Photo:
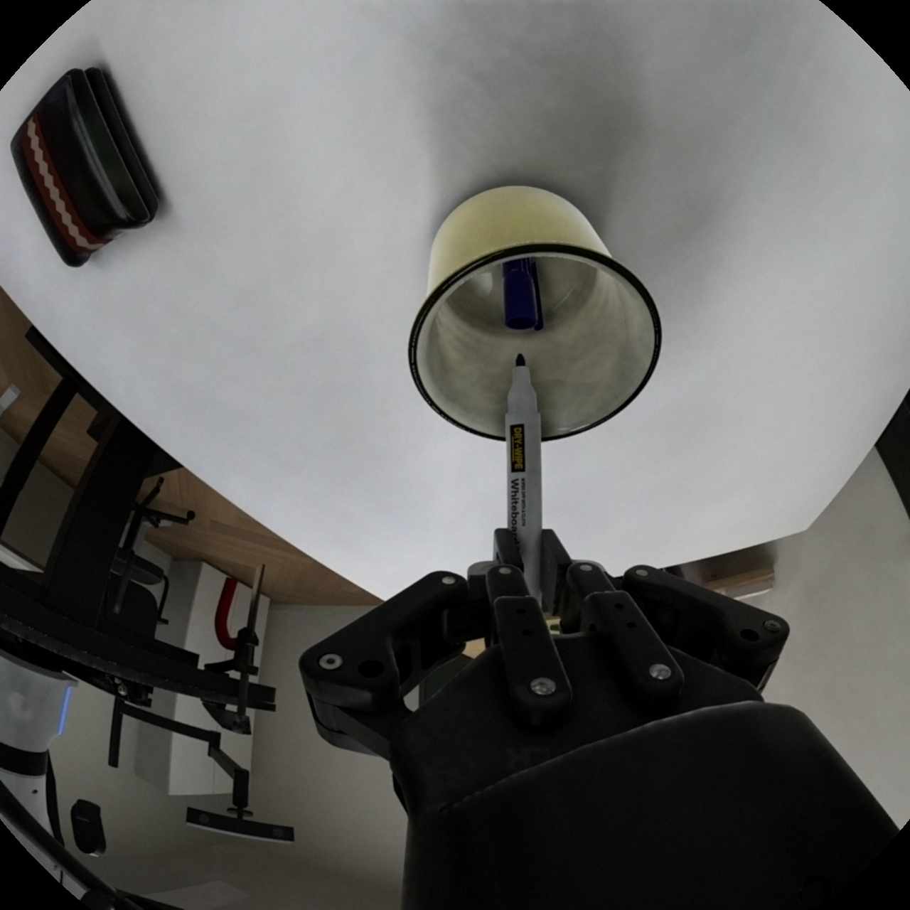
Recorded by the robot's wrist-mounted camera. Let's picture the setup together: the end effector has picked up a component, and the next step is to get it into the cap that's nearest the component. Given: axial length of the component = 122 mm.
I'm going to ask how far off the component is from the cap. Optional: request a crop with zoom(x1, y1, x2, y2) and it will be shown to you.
zoom(470, 290, 600, 420)
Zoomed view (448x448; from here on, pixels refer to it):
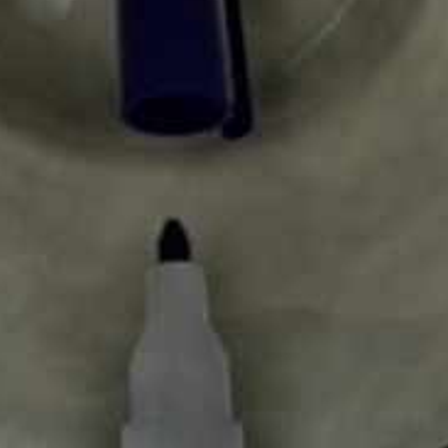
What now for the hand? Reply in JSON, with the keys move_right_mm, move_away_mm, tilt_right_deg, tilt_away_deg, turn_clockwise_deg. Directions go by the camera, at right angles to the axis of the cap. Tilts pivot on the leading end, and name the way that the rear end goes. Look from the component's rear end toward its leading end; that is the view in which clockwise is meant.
{"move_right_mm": 1.4, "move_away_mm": 1.0, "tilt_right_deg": 0, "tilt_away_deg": 1, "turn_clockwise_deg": 0}
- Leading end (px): [172, 218]
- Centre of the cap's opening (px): [176, 114]
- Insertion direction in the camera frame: [-0.01, -0.99, 0.12]
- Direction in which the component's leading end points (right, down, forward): [0.00, -0.99, 0.13]
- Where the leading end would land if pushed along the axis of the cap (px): [165, 111]
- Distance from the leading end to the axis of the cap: 1.7 mm
